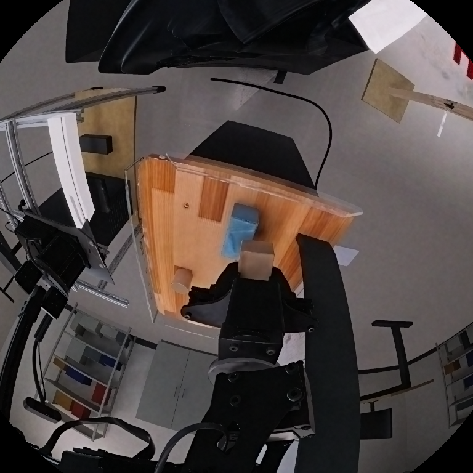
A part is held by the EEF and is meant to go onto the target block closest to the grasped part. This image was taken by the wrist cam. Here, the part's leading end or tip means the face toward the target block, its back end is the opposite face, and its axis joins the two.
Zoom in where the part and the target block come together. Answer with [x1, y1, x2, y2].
[200, 170, 340, 310]
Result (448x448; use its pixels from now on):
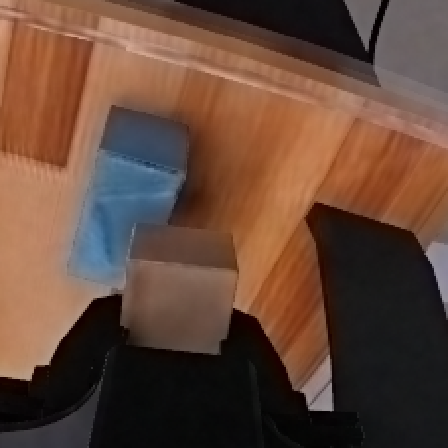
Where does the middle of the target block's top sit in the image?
(120, 229)
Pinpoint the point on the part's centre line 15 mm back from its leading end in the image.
(170, 339)
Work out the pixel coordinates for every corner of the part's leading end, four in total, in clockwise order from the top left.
(135, 219), (232, 231), (203, 398), (117, 388)
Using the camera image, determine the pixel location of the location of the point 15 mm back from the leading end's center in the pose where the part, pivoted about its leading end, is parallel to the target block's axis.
(167, 353)
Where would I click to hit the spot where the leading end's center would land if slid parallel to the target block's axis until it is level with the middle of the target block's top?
(177, 253)
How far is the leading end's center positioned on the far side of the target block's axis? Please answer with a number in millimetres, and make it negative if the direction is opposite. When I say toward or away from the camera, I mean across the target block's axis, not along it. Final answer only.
8
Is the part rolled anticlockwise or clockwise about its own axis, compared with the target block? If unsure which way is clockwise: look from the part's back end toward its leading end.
anticlockwise
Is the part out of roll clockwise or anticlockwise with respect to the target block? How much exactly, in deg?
anticlockwise, 11.0 degrees
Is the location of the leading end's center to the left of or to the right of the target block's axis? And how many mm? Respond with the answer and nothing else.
right, 21 mm
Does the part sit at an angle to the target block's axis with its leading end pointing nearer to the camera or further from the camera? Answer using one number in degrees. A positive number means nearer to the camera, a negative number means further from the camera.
-21.9
